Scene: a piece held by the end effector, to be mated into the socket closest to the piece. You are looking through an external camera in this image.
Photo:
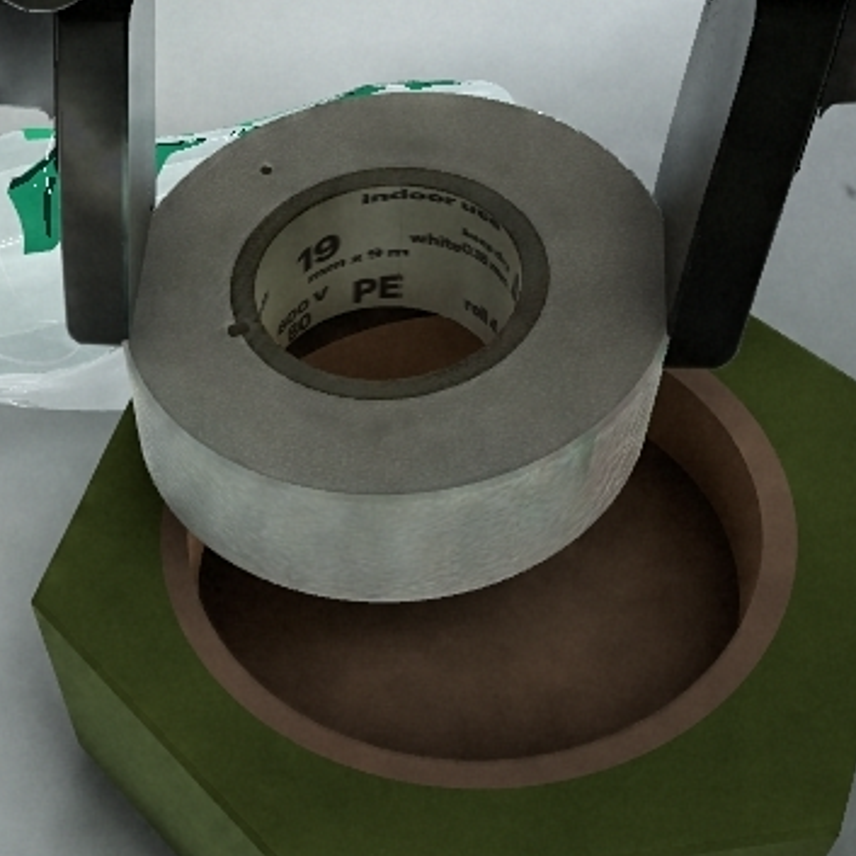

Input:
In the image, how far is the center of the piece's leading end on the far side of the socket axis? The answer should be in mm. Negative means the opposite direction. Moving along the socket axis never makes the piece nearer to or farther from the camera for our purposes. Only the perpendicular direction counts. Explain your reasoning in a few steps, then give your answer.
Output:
Bottom at (381, 396), socket at (459, 519)
Gap along the axis ≈ 1.1 mm
Pushed straight in, it lands at (381, 402)
Its miss has a component of 116.8 px away from the camera
Scale that way ≈ 7.38 px/mm
Offset = 116.8 / 7.38 = 15.8 mm
Answer: 15.8
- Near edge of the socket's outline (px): (453, 760)
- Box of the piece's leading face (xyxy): [138, 215, 647, 604]
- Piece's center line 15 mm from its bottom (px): (384, 309)
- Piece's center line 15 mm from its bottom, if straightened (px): (382, 308)
